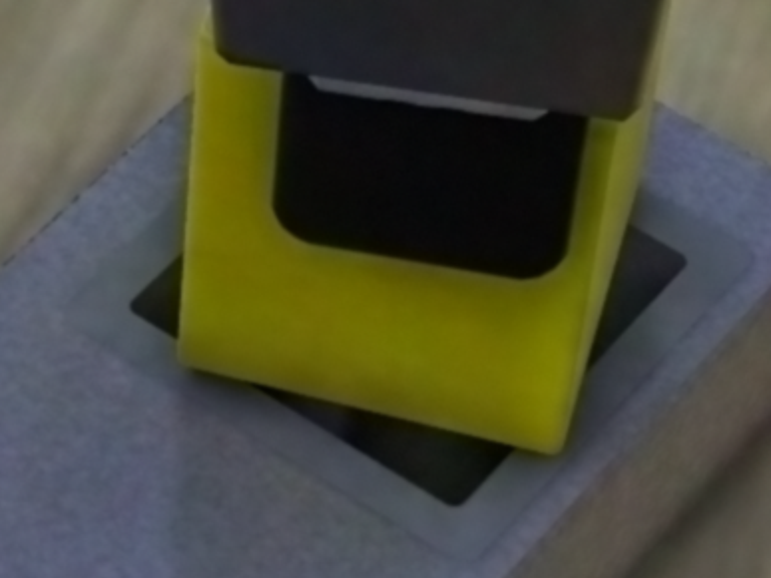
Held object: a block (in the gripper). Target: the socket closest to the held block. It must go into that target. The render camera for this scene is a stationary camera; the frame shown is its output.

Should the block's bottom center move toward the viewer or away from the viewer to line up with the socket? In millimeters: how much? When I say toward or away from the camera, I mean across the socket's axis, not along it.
toward, 0.7 mm
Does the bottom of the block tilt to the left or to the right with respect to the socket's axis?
left
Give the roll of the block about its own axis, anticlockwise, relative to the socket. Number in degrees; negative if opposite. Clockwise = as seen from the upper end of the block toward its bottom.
+22
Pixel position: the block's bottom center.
(413, 264)
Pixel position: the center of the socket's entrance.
(411, 283)
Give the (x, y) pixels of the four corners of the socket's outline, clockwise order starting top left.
(124, 307), (369, 74), (691, 259), (456, 510)
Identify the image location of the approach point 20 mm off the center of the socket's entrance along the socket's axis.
(425, 114)
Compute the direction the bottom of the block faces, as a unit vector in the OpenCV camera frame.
[-0.10, 0.66, 0.75]
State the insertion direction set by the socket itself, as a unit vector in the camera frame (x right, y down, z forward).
[-0.07, 0.66, 0.75]
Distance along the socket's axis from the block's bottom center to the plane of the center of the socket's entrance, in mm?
1.5 mm
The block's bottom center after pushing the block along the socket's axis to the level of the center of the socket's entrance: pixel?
(412, 276)
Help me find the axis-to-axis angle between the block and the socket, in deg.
2°
